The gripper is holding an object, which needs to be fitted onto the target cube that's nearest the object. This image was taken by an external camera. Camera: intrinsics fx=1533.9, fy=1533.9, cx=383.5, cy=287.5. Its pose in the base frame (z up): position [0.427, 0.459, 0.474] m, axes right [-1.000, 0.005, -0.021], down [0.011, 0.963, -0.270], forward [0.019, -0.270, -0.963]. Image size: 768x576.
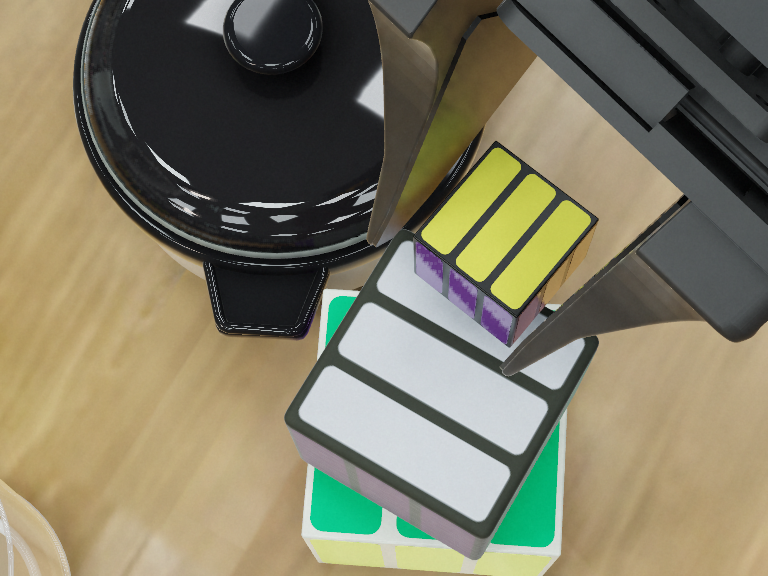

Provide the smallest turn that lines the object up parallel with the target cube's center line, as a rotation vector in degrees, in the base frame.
[0, 0, 0]
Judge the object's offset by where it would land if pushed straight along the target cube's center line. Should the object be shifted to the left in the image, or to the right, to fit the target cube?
It should be shifted to the left.
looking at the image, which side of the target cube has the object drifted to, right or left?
right
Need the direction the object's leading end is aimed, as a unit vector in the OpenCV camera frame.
[0.03, 0.26, 0.96]
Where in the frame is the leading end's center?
(499, 264)
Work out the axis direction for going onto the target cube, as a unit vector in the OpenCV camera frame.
[0.02, 0.27, 0.96]
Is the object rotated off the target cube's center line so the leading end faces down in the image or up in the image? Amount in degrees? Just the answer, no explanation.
0°
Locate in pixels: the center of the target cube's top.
(442, 377)
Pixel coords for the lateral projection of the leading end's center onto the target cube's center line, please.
(442, 369)
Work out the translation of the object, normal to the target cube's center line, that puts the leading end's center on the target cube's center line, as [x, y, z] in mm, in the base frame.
[13.6, 24.7, 0.0]
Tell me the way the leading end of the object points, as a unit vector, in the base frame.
[-0.01, -0.01, -1.00]
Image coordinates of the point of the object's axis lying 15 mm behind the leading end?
(503, 245)
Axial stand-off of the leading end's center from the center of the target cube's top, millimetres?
Unclear from nearly end-on: about 0 to 29 mm. A side view would settle it.
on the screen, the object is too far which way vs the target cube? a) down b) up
b
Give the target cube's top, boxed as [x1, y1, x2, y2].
[281, 224, 601, 539]
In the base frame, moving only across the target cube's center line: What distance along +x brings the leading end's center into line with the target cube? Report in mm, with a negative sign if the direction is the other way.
14
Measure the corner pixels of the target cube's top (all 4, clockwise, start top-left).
(400, 224), (601, 336), (486, 539), (281, 418)
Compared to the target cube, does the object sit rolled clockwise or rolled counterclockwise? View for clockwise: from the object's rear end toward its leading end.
Clockwise
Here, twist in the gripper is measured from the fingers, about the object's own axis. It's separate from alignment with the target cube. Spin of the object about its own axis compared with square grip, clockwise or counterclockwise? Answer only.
Counterclockwise
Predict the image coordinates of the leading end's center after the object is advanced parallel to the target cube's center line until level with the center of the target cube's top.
(497, 275)
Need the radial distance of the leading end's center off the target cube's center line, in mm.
28
